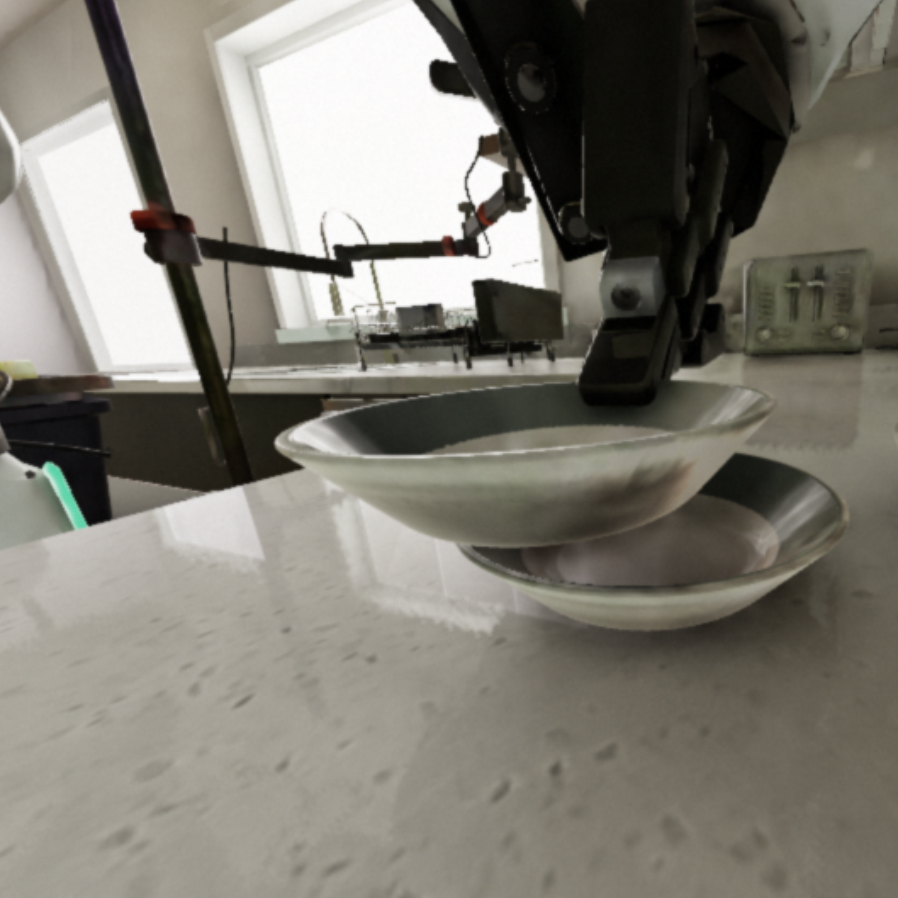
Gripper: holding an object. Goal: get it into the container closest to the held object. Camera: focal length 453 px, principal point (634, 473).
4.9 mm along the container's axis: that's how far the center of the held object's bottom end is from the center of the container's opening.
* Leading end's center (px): (559, 494)
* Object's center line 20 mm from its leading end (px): (549, 401)
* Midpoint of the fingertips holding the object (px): (618, 406)
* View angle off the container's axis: 71°
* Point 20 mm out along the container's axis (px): (645, 411)
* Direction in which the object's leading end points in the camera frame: [0.05, 0.96, 0.29]
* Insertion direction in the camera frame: [0.05, 0.96, 0.29]
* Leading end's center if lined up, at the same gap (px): (647, 473)
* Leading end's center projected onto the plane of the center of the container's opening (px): (561, 515)
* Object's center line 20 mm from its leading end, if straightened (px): (549, 401)
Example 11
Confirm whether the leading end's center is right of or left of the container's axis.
Left
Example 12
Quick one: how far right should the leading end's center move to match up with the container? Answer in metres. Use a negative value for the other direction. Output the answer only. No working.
+0.020
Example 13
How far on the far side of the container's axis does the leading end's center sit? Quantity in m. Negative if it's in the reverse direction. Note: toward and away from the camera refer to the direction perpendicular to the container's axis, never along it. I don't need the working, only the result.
-0.011
